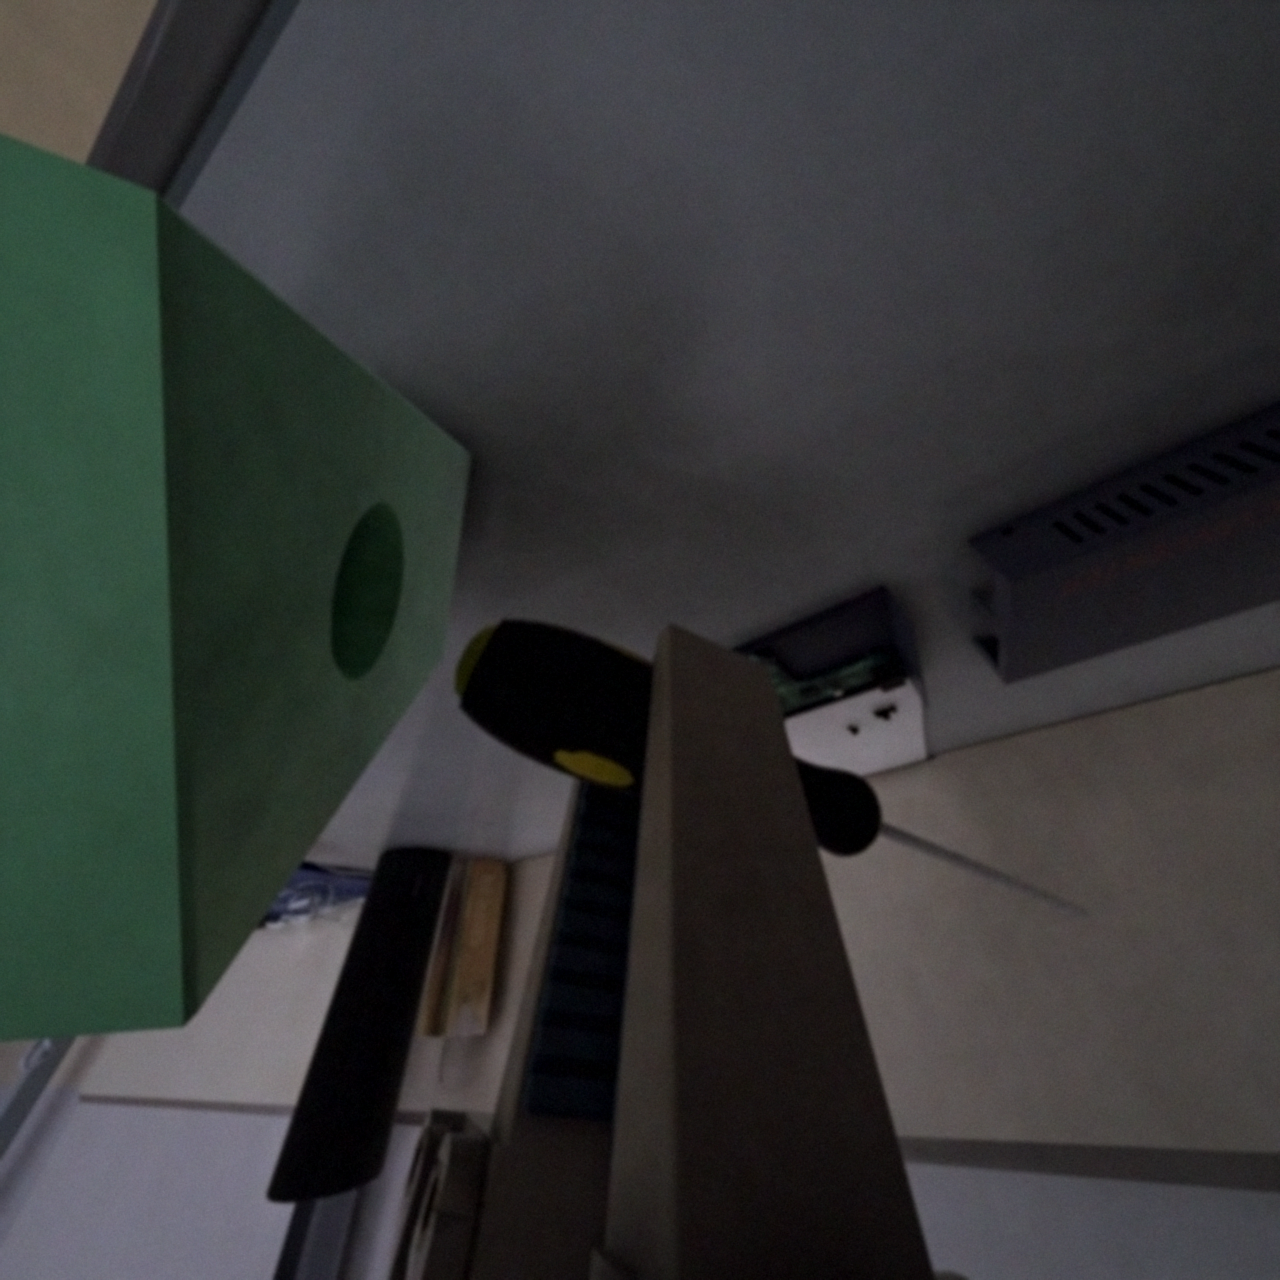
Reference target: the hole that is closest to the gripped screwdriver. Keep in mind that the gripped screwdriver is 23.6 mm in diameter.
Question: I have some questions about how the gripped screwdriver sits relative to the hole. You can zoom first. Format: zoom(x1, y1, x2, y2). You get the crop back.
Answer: zoom(240, 340, 850, 950)
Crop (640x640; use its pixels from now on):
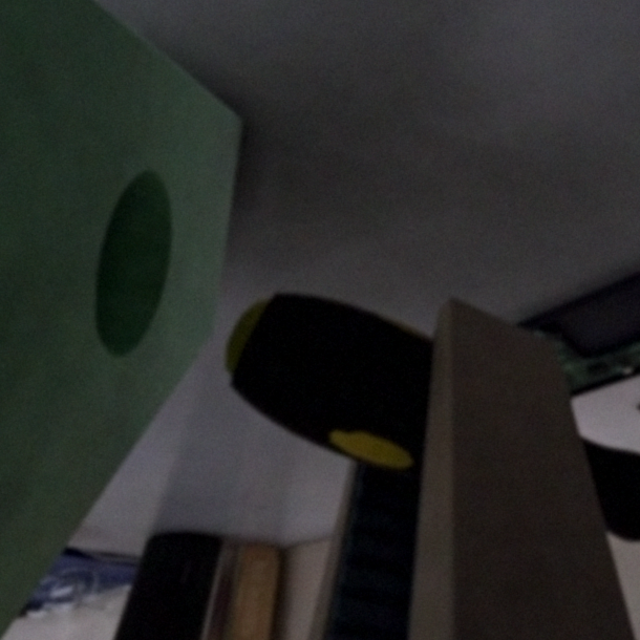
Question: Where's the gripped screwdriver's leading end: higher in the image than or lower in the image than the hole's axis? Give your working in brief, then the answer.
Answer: Leading end at (233, 329), hole at (140, 265)
Gap along the axis ≈ 13.6 mm
Pushed straight in, it lands at (132, 314)
Its miss has a component of 49.5 px down in the image
Scale that way ≈ 6.92 px/mm
Offset = 49.5 / 6.92 = 7.2 mm
Answer: Lower
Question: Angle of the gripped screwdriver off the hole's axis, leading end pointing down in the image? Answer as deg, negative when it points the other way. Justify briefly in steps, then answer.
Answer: Leading end at (233, 329)
50 mm back along its center line: (504, 442)
If it were straight, that would be at (517, 373)
The difference has a component of 68.7 px down in the image
At about 5.47 px/mm, that's 68.7 / 5.47 = 12.6 mm
Its tail end leans asin(12.6 / 50) = 15° that way, so its leading end points up in the image
Answer: -15
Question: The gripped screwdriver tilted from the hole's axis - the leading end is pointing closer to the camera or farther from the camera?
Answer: Farther
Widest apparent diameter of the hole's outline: 190 px
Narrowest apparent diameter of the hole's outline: 70 px
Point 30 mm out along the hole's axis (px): (347, 303)
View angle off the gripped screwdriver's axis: 82 degrees
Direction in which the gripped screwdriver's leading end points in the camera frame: [-0.88, -0.42, -0.22]
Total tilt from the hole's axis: 15 degrees
